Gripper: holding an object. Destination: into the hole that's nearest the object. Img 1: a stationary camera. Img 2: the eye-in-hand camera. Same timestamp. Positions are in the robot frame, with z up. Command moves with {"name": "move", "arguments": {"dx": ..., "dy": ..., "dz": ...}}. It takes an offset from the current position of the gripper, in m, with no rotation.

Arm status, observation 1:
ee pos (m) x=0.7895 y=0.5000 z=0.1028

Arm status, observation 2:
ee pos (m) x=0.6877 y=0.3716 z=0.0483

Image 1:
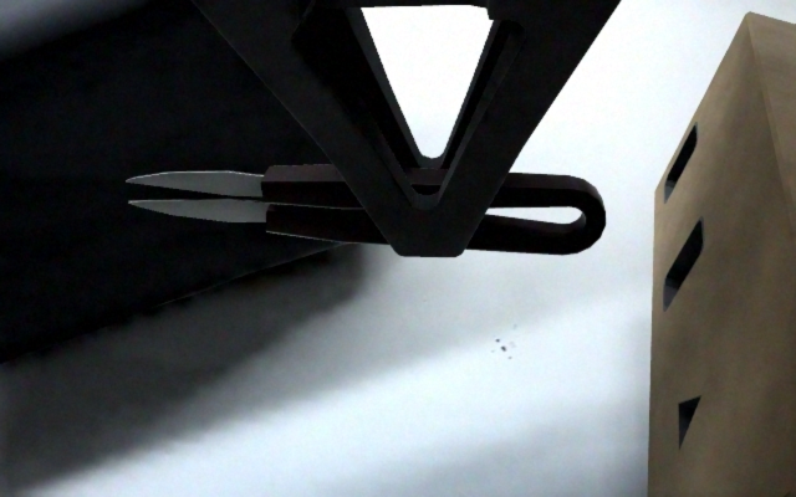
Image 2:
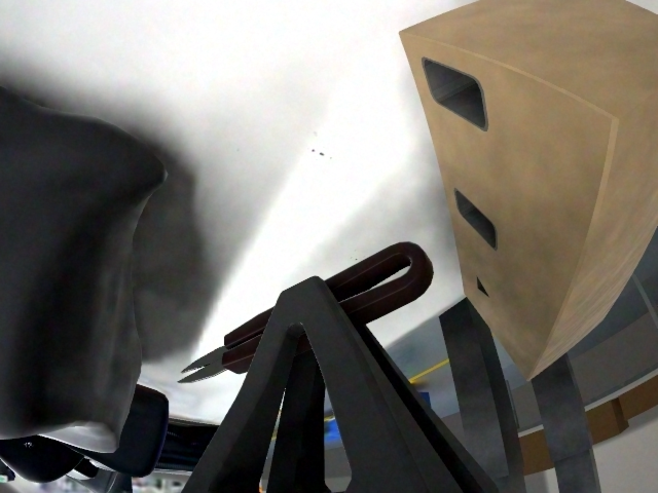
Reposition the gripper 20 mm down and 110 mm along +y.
{"name": "move", "arguments": {"dx": 0.0000, "dy": 0.1100, "dz": -0.0200}}
